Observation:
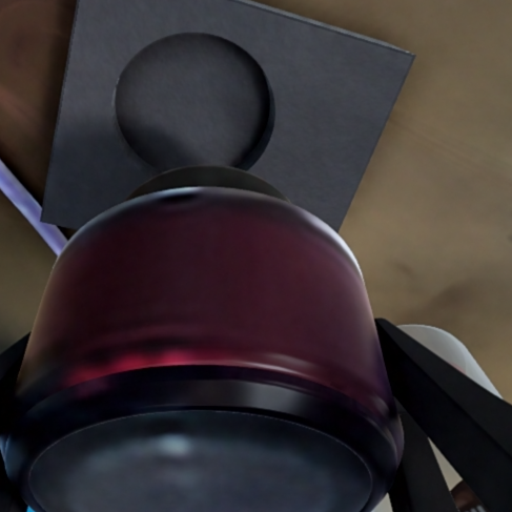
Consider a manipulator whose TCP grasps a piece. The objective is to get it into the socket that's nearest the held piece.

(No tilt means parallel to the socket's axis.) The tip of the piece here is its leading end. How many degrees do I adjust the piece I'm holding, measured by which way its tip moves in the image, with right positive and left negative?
-5°

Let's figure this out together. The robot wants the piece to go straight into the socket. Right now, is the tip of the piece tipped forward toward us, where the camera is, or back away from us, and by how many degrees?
Forward toward us, 13 degrees.

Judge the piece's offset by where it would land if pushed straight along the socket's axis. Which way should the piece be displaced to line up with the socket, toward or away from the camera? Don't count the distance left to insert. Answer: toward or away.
toward

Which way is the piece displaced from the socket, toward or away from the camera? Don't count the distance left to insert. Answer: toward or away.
away
